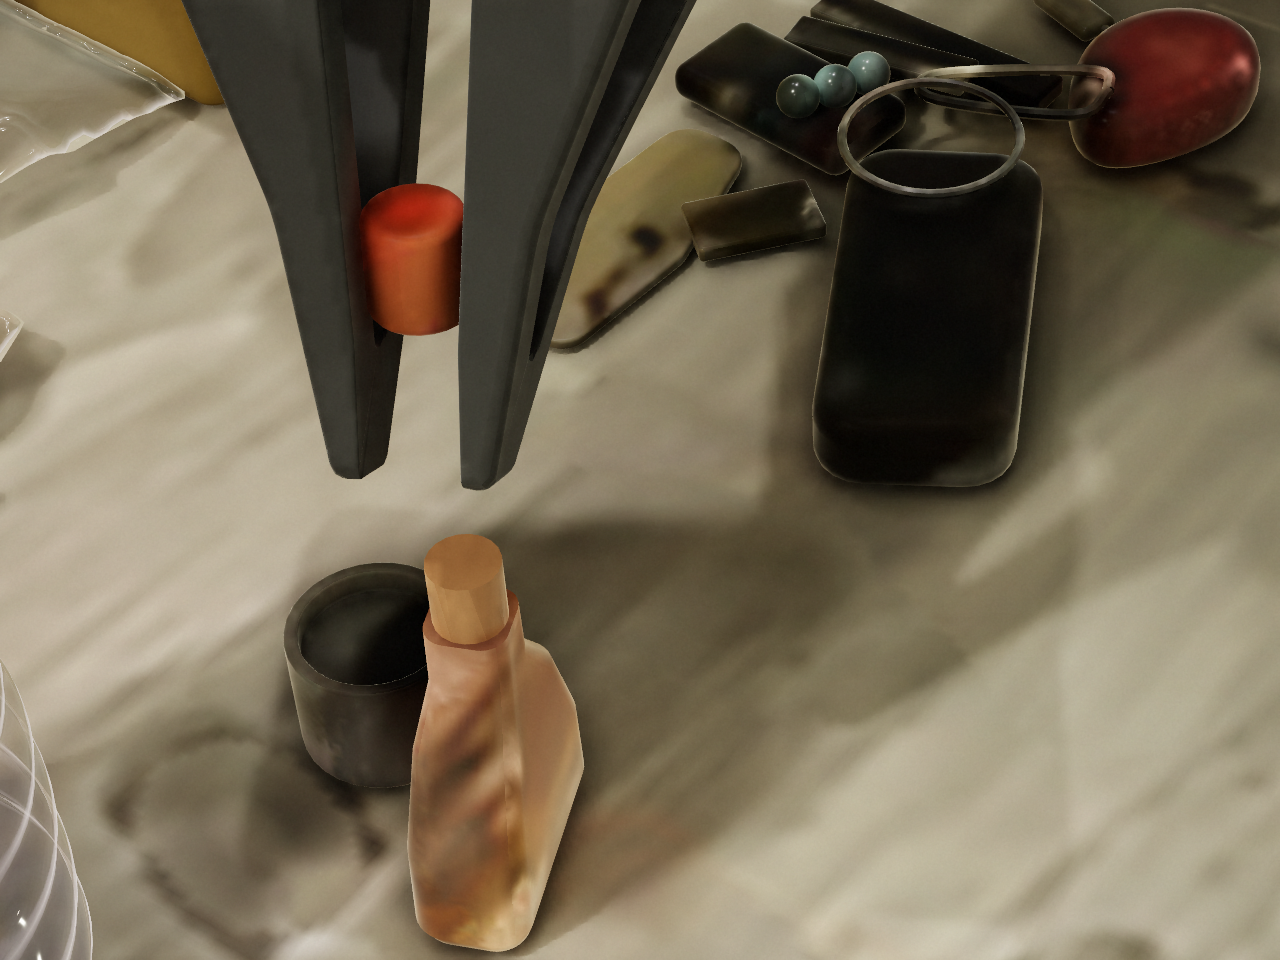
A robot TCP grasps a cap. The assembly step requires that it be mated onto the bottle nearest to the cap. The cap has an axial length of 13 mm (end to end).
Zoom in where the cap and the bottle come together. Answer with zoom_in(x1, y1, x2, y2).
zoom_in(210, 130, 770, 690)
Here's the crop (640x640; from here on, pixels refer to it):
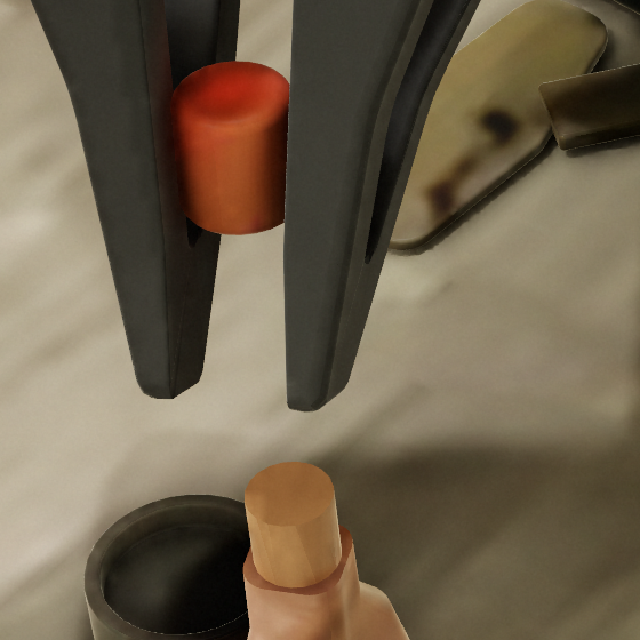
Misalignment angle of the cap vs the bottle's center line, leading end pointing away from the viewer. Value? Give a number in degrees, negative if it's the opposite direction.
-4.0
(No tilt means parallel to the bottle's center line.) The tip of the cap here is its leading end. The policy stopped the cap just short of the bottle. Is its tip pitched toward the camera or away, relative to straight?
Its tip is pitched toward the camera.
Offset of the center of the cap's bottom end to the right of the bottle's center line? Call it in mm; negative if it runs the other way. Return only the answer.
0
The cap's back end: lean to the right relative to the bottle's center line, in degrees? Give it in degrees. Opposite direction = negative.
1.3
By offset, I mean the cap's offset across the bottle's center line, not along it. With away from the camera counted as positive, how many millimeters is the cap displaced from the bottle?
9 mm
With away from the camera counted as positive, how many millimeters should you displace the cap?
-9 mm
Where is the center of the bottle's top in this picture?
(289, 493)
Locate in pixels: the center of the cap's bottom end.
(243, 202)
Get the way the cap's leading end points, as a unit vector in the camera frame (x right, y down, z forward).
[0.04, 0.76, 0.65]
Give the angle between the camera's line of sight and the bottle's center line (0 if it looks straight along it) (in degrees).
44.4°
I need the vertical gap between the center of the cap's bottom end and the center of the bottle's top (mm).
32 mm
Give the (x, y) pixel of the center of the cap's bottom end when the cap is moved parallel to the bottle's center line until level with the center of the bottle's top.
(275, 430)
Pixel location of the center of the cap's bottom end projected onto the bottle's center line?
(257, 264)
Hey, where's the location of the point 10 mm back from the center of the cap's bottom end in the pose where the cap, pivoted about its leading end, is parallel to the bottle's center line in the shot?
(232, 124)
